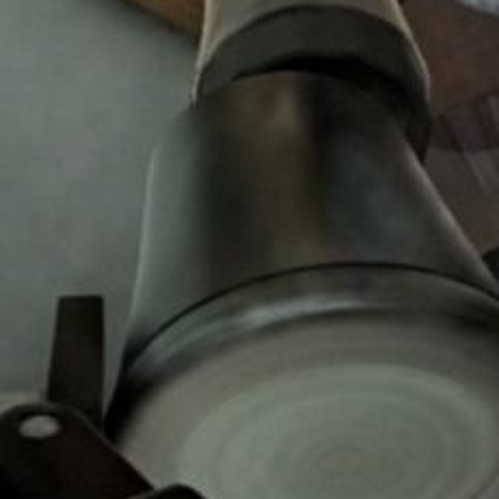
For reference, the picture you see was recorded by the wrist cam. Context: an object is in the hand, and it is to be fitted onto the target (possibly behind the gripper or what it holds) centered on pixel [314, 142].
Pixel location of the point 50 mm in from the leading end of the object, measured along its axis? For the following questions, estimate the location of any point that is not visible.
[323, 400]

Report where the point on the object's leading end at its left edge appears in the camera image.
[149, 194]

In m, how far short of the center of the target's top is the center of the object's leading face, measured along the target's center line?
0.0084 m

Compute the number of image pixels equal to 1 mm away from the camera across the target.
4.0

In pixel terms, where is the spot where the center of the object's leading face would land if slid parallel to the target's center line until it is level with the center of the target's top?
[274, 146]

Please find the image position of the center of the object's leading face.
[276, 176]

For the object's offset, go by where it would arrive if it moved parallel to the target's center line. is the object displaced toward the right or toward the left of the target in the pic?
toward the left

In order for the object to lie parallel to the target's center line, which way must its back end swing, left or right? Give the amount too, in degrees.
left, 5°

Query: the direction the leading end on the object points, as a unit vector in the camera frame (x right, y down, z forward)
[-0.03, -0.60, 0.80]

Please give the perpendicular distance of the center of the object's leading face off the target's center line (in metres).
0.0076 m
